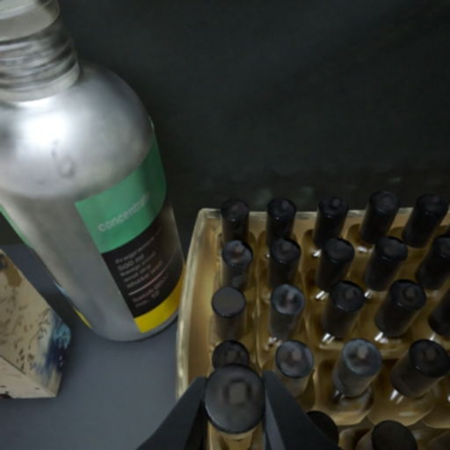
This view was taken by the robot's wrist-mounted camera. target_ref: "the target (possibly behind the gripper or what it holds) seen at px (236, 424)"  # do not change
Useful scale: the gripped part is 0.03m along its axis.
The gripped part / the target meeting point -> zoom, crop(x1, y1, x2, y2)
crop(170, 310, 310, 450)
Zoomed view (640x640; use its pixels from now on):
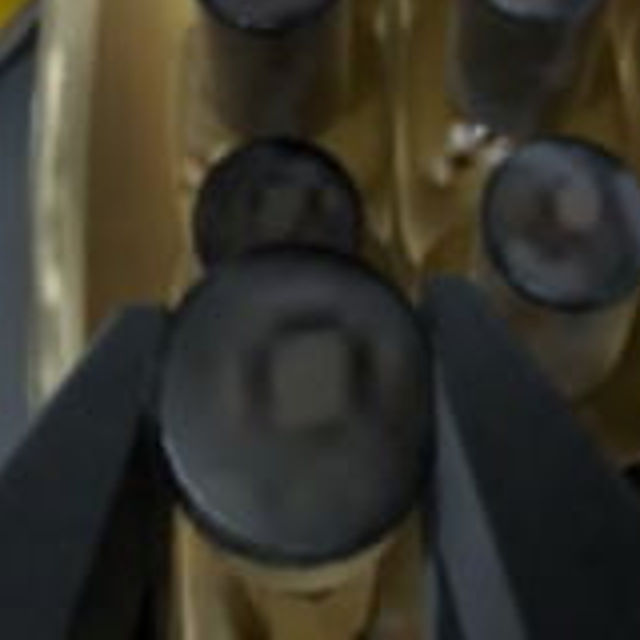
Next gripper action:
Tilt the gripped part's top 8 degrees toward the top of the picture, pivoting on its leading end. Move the gripped part 3.4 mm toward the top of the picture. Then push it straight on.
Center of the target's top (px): [304, 520]
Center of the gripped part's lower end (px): [298, 455]
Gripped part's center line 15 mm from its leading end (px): [296, 428]
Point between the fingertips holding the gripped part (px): [292, 375]
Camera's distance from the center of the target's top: 16.5 cm
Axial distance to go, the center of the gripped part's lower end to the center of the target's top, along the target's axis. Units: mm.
Hard to tell from nearly end-on: roughly 25 to 43 mm. A look from the side would settle it.
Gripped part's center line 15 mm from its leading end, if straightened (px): [291, 390]
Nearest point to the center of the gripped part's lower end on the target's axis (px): [292, 400]
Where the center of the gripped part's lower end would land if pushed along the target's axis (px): [309, 567]
